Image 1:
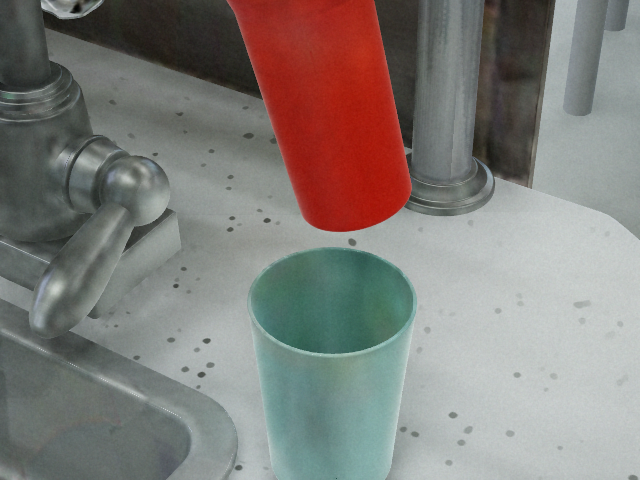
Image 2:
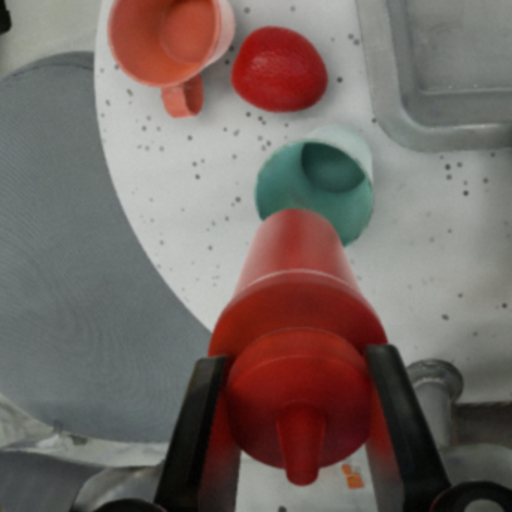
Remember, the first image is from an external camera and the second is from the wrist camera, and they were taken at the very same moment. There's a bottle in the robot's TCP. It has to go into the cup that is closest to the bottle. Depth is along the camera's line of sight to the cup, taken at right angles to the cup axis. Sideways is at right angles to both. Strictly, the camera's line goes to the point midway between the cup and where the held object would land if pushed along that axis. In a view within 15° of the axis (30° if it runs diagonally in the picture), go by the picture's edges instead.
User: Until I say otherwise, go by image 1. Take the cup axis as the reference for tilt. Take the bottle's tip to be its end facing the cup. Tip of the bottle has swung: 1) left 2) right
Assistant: 2

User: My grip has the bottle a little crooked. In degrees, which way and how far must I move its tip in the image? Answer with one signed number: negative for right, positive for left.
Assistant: 14°

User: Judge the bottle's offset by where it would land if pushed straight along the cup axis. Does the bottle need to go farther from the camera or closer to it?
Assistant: Closer to the camera, by 6.6 mm.

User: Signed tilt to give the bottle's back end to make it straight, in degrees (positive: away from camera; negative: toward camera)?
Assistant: -3°

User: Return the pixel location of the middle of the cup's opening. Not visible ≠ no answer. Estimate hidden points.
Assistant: x=332, y=298

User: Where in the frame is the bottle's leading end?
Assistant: x=356, y=201

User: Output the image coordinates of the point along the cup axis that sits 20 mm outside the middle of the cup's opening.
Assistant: x=332, y=242

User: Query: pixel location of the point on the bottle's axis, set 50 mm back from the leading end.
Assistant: x=313, y=37

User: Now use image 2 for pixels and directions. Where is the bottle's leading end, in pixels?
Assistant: x=296, y=250

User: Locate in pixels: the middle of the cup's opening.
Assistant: x=312, y=199

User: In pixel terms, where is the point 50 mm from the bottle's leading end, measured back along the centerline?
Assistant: x=297, y=315

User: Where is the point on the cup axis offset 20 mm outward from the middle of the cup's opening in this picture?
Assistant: x=302, y=216

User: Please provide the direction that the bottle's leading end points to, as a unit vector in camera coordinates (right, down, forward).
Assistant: [-0.03, -0.41, 0.91]

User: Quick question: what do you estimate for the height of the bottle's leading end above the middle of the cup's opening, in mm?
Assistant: 29.0 mm

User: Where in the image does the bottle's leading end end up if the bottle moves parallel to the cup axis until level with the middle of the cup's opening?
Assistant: x=311, y=220

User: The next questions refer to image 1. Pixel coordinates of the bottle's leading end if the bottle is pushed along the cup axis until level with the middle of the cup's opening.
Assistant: x=355, y=283
